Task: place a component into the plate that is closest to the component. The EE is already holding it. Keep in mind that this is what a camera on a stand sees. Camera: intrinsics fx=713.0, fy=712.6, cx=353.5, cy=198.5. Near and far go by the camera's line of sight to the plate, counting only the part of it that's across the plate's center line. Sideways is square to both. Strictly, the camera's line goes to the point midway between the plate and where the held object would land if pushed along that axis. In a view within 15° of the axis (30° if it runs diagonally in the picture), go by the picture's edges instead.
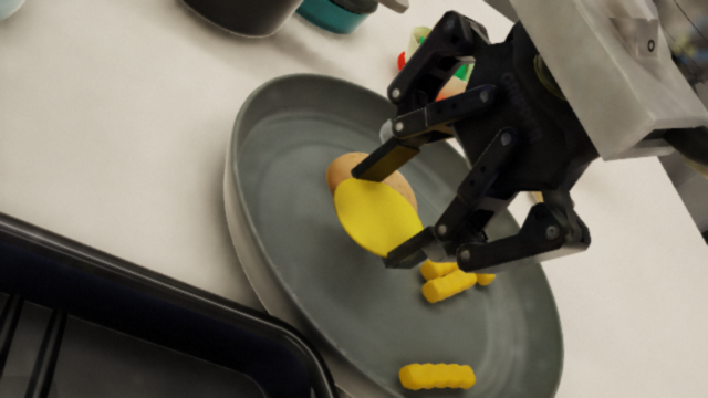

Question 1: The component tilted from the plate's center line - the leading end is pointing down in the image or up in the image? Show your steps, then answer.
Leading end at (379, 218)
10 mm back along its center line: (391, 209)
If it were straight, that would be at (390, 208)
The difference has a component of 1.1 px down in the image
At about 1.78 px/mm, that's 1.1 / 1.78 = 0.6 mm
Its rear end leans asin(0.6 / 10) = 3° that way, so its leading end points up in the image
Final answer: up
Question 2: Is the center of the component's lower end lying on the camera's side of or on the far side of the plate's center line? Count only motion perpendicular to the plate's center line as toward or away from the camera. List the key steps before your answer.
Leading end at (379, 218), plate at (415, 229)
Gap along the axis ≈ 1.9 mm
Pushed straight in, it lands at (377, 220)
Its miss has a component of 22.8 px towards the camera
Scale that way ≈ 0.88 px/mm
Offset = 22.8 / 0.88 = 25.9 mm
Final answer: camera's side
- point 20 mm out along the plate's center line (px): (437, 209)
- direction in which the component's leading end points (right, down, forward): [-0.64, 0.54, 0.55]
